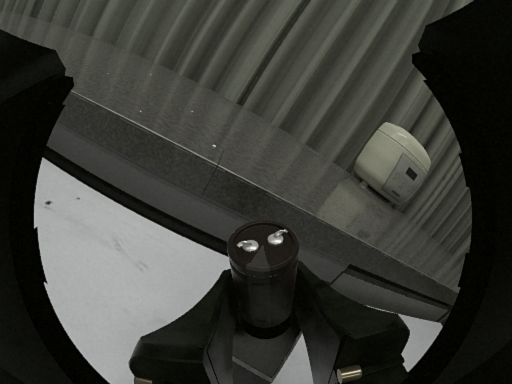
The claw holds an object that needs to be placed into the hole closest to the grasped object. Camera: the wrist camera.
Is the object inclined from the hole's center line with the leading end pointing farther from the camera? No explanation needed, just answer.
No

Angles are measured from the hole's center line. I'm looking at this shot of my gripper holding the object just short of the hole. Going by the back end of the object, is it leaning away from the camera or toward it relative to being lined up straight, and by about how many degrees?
Away from the camera, 6.5°

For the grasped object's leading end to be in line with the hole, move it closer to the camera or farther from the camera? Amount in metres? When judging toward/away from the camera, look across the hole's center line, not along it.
Closer, 0.0040 m

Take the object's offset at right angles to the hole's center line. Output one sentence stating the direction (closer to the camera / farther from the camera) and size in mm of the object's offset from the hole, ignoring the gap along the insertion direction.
The object is 4.0 mm farther from the camera.

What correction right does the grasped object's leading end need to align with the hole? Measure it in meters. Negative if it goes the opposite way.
-0.0003

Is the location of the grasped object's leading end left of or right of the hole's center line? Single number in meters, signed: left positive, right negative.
-0.0003

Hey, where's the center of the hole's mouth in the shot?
(265, 313)

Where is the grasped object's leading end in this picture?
(265, 305)

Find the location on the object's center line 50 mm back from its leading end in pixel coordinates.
(262, 240)

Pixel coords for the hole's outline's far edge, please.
(264, 290)

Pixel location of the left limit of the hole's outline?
(238, 315)

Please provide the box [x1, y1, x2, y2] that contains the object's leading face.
[239, 284, 291, 328]

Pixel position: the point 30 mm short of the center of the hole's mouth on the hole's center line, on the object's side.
(263, 289)

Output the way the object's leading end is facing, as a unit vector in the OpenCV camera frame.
[0.05, 0.84, 0.53]

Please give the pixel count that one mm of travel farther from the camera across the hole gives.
1.7

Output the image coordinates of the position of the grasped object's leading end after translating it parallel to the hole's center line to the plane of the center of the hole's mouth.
(265, 307)

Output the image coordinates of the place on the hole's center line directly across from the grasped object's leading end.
(265, 312)
